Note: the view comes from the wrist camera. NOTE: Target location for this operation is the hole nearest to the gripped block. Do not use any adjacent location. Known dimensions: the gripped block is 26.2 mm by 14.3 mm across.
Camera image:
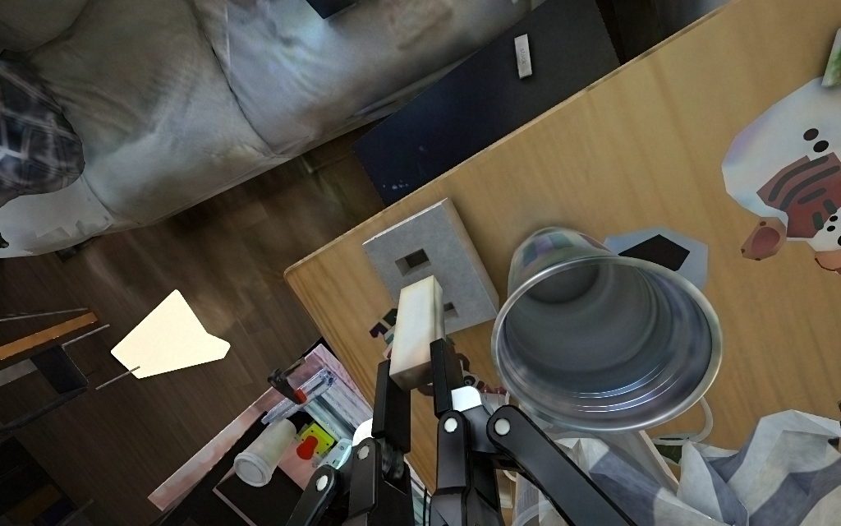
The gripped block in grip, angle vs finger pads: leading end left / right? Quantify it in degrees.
right, 1°

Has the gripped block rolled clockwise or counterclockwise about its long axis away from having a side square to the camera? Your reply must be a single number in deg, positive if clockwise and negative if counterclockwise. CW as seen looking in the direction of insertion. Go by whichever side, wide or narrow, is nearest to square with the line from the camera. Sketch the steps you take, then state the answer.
Across its leading end, its midline runs from [405, 296] to [438, 282]
Square to the camera, that would run from [403, 288] to [440, 290]
So it's rolled about 30° counterclockwise
Final answer: -30

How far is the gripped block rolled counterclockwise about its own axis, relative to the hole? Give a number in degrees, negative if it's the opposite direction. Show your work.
Across its leading end, its midline runs from [405, 296] to [438, 282]
Matched to the hole, that would run from [405, 296] to [437, 281]
So it's rolled about 2° clockwise
Final answer: -2

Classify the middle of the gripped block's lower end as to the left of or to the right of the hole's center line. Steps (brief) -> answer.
Leading end at [421, 289], hole at [412, 263]
Gap along the axis ≈ 29.8 mm
Pushed straight in, it lands at [430, 274]
Its miss has a component of 17.8 px right
Scale that way ≈ 1.22 px/mm
Offset = 17.8 / 1.22 = 14.6 mm
Final answer: right

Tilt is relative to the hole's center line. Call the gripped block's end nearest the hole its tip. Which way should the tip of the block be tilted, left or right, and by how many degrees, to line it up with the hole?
Right, 12 degrees

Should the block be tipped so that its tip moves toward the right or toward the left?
Its tip should move toward the right.

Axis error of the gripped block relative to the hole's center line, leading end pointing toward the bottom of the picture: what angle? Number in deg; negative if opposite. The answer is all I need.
-10

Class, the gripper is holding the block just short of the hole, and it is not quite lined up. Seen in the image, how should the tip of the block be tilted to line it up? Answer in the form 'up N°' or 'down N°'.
down 10°

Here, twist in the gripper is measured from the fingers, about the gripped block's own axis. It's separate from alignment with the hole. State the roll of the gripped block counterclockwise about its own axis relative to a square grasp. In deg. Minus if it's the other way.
-1

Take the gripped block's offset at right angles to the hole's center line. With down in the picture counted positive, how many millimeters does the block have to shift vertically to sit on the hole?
-8.2 mm
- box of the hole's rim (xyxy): [394, 248, 431, 277]
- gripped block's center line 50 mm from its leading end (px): [419, 339]
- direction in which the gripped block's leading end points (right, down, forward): [0.03, -0.49, 0.87]
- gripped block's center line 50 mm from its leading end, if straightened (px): [400, 326]
